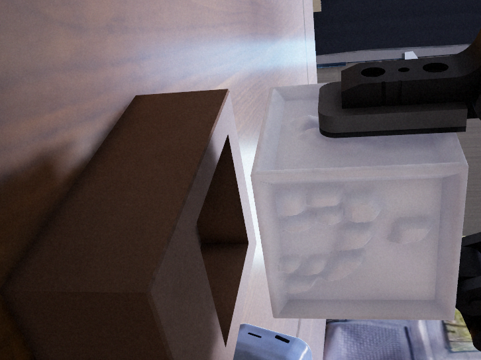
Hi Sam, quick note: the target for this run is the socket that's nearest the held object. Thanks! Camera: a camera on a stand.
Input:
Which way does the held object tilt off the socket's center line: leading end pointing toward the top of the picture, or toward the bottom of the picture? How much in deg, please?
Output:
1° down
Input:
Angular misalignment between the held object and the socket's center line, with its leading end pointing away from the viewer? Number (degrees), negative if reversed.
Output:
-1
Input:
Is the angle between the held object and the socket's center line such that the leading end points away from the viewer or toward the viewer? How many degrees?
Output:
1° toward
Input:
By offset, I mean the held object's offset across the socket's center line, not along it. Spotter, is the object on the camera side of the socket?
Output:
Yes
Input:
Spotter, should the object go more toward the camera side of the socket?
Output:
No
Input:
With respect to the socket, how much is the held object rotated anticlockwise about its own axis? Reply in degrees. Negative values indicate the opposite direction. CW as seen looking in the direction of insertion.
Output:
-1
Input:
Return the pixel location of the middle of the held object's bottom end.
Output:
[271, 197]
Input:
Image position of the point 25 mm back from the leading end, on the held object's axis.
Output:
[351, 195]
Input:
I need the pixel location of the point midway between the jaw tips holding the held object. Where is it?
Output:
[338, 194]
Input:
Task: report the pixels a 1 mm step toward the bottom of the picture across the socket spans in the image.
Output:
2.8
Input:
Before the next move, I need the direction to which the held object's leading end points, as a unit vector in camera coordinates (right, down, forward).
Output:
[-0.98, 0.04, 0.20]
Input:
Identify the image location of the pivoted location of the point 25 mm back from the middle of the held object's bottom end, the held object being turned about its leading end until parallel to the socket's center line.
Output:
[351, 195]
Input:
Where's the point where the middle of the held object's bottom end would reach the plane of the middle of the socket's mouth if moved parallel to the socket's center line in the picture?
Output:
[211, 199]
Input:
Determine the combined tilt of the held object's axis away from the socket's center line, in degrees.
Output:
1
